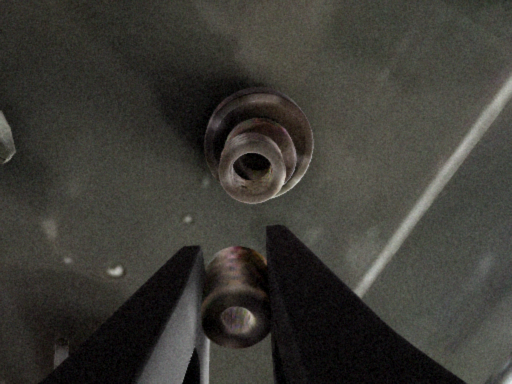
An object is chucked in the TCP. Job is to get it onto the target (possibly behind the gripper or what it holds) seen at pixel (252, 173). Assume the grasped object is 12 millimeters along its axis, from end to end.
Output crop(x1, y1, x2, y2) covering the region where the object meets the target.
crop(60, 60, 330, 330)
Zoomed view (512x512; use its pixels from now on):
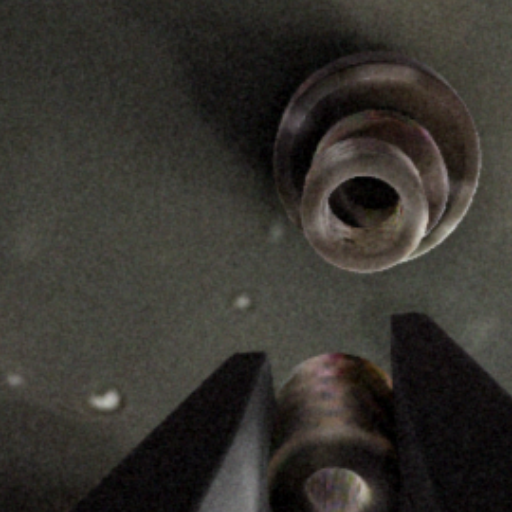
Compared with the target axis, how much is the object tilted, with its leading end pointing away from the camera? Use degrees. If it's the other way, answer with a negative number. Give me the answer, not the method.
-1.0
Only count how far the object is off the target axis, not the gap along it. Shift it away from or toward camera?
Toward
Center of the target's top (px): (364,215)
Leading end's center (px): (337,403)
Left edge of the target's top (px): (300,217)
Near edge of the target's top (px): (363,152)
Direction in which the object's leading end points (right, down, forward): [-0.03, -0.39, 0.92]
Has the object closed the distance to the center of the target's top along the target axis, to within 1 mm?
No
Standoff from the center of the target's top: 30.0 mm
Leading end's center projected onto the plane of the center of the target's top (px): (338,271)
